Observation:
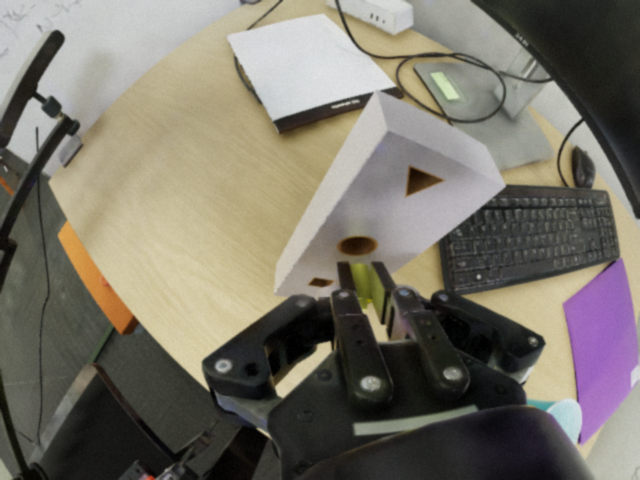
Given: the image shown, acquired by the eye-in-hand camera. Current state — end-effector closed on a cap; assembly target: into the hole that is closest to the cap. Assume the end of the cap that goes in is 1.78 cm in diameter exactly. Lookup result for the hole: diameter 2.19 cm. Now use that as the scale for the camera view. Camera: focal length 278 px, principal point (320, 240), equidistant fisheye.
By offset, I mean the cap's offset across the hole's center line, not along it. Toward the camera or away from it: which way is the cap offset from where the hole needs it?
Away
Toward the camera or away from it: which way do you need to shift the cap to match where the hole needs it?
Toward
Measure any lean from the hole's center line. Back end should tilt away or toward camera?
toward
